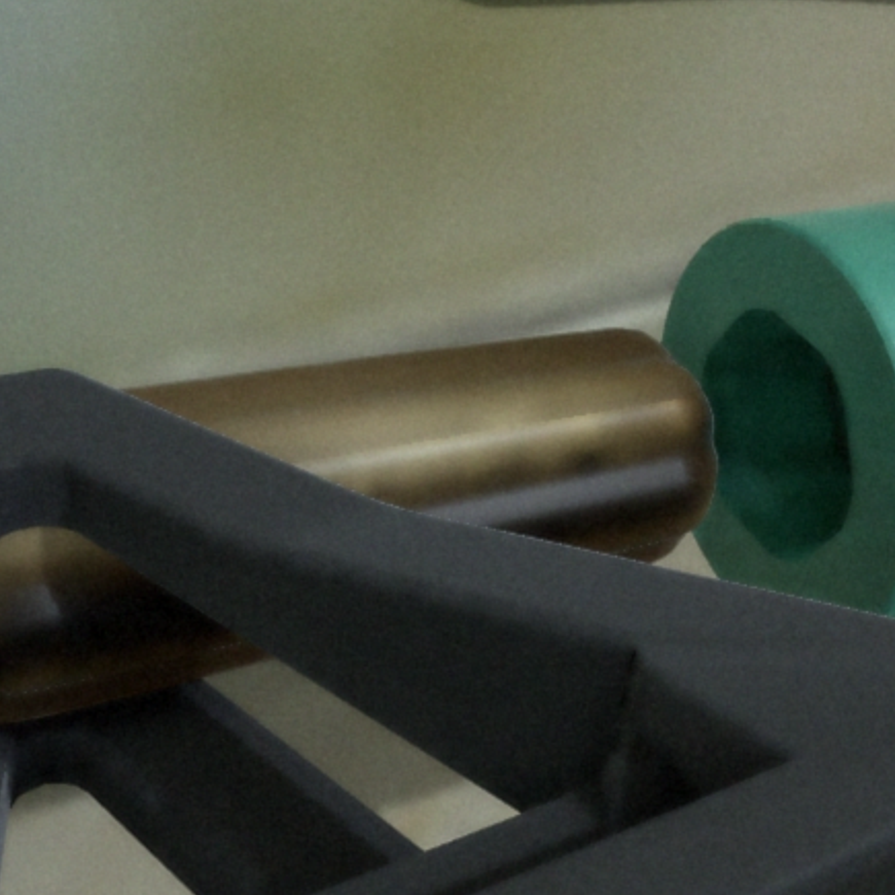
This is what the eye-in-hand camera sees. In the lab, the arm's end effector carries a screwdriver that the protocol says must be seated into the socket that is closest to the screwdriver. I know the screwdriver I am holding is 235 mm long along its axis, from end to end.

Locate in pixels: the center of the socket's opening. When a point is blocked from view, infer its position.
(771,436)

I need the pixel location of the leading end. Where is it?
(691,434)

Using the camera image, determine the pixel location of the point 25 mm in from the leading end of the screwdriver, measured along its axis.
(446,479)

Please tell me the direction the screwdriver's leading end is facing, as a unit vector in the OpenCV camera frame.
[0.85, -0.14, 0.51]

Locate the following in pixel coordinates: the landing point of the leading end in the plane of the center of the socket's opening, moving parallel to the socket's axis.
(754,421)

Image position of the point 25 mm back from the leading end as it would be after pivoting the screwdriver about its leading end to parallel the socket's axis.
(450,486)

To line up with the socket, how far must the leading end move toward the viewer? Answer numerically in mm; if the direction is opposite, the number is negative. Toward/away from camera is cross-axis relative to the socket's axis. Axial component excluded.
2.4

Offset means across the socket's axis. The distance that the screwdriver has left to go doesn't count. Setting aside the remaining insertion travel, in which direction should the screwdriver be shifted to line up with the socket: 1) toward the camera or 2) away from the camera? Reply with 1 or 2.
1

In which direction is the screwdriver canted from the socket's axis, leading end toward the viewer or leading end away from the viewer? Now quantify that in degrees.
Toward, 2°

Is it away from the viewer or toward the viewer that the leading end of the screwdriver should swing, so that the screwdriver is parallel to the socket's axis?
Away
